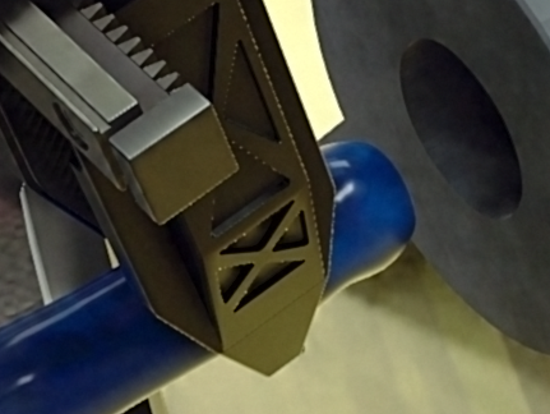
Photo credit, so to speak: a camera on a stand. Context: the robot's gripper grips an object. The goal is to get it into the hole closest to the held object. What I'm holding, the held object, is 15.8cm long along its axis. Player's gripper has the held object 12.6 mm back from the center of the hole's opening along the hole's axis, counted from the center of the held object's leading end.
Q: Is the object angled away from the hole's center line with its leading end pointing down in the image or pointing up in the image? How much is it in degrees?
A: 0.4 degrees up

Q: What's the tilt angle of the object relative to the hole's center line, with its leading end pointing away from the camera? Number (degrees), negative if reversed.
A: -0.5

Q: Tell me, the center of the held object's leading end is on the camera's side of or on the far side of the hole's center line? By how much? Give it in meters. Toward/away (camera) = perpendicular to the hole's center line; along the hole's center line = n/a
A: 0.0026 m to the far side

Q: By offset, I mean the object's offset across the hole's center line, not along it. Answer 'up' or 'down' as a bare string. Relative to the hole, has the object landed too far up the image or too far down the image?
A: down

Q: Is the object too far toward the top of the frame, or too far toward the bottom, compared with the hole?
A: Too far toward the bottom

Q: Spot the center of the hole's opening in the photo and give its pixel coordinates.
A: (460, 129)

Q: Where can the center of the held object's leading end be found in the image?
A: (387, 187)

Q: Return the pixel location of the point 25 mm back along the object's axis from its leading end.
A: (237, 272)

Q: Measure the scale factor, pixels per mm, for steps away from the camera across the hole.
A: 3.0

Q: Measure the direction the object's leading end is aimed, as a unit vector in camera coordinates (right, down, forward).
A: [0.78, -0.48, 0.40]

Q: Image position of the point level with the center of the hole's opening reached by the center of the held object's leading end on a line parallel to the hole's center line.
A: (460, 146)

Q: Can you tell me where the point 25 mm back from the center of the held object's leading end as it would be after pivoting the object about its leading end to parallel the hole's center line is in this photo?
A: (236, 271)

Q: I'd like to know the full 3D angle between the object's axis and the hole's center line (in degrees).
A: 0.6
